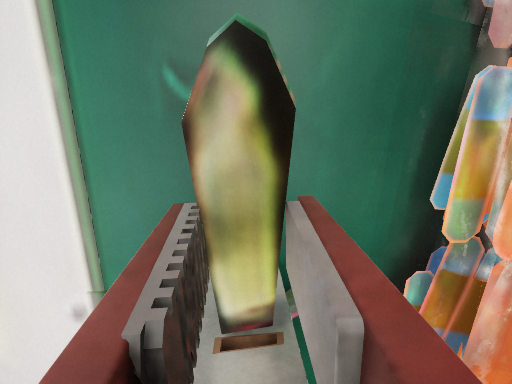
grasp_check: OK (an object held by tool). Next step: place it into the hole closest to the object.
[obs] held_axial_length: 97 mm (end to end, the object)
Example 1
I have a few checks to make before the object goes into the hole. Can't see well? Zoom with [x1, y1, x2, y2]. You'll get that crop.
[110, 104, 390, 384]
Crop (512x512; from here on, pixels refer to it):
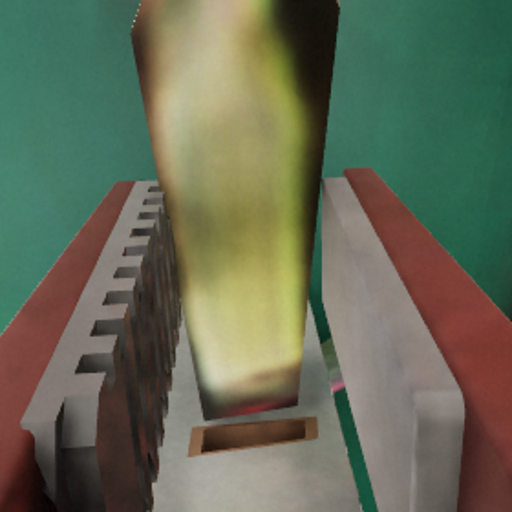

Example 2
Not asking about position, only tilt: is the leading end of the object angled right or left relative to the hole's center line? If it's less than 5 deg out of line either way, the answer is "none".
none

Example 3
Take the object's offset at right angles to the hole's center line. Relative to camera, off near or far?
Far

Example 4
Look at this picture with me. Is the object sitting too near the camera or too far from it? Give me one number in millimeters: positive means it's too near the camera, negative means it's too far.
-3.9 mm

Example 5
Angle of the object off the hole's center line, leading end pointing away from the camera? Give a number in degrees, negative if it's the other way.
21

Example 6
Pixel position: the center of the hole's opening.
(254, 436)

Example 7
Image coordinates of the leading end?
(251, 405)

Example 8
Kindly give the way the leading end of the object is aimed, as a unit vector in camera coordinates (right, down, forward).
[0.01, 0.74, 0.67]

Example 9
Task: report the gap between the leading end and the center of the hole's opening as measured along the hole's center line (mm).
3.7 mm

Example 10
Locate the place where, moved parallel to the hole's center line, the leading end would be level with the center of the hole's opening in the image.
(252, 420)

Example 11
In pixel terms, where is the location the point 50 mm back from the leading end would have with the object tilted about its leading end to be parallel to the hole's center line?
(237, 160)

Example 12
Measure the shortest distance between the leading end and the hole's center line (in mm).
3.9 mm
